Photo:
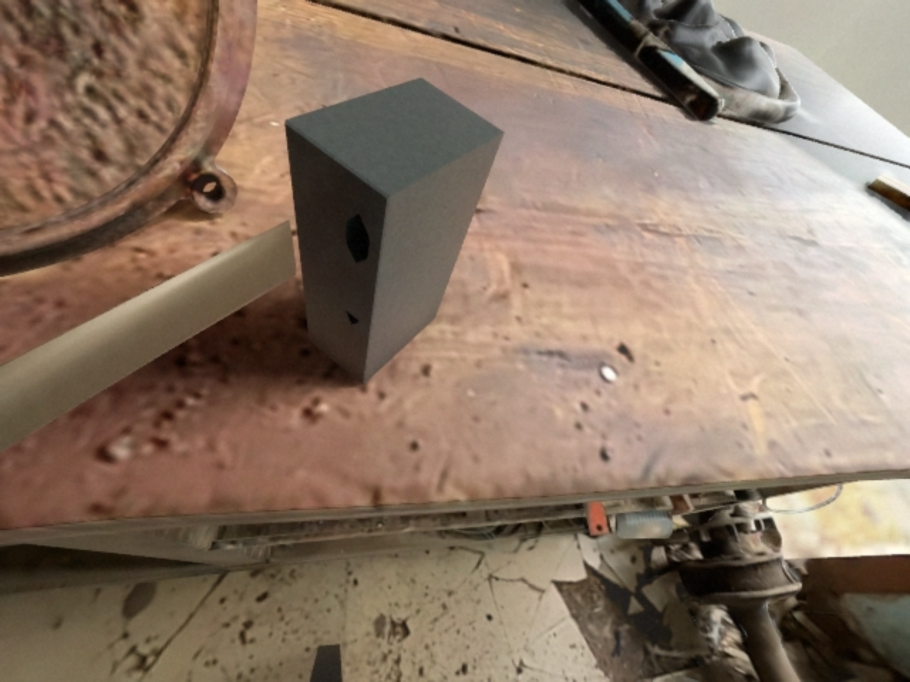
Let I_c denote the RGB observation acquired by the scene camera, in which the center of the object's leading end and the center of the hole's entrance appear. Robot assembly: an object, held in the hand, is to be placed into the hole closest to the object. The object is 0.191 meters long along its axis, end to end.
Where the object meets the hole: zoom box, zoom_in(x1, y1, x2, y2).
zoom_in(10, 80, 440, 510)
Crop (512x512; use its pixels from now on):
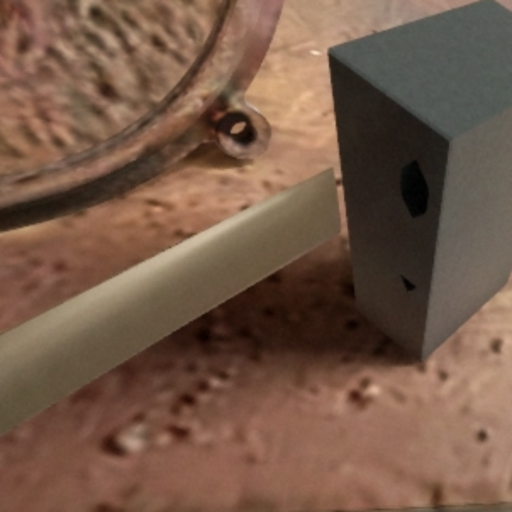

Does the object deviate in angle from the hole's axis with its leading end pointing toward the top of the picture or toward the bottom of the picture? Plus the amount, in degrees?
Down, 1°
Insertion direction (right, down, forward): [0.57, -0.59, 0.57]
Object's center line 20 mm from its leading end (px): [199, 276]

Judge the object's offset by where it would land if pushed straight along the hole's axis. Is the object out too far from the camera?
No

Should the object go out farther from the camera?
Yes
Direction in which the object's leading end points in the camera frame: [0.58, -0.59, 0.57]
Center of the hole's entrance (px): [414, 191]
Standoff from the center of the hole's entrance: 15 mm
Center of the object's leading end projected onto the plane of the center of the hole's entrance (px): [411, 161]
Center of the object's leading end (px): [337, 202]
